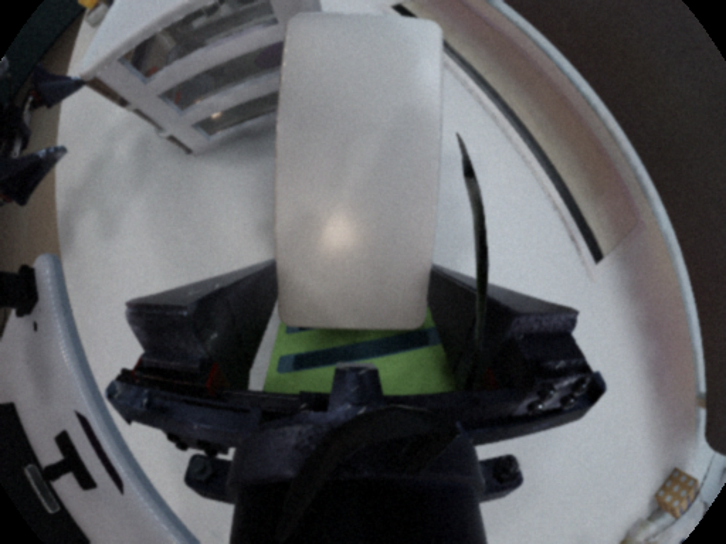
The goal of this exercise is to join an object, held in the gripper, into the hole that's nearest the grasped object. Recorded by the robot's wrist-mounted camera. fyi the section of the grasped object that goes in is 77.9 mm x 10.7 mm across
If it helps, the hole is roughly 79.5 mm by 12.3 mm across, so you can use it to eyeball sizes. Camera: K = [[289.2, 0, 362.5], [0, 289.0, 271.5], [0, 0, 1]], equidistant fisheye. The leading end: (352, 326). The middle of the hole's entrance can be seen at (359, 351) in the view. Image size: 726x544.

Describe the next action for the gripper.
Tilt the object's tail end 15.8 deg to the left and 8.9 deg toward the viewer, pivoting on its leading end. Shift the object 3.4 mm toward the viewer. Then slide it straight in.
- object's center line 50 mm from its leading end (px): (355, 233)
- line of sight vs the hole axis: 46.7 deg
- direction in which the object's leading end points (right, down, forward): [-0.04, 0.95, 0.29]
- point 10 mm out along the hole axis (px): (355, 338)
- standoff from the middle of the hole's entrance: 16.1 mm
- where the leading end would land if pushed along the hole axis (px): (358, 347)
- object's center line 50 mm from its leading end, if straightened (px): (328, 241)
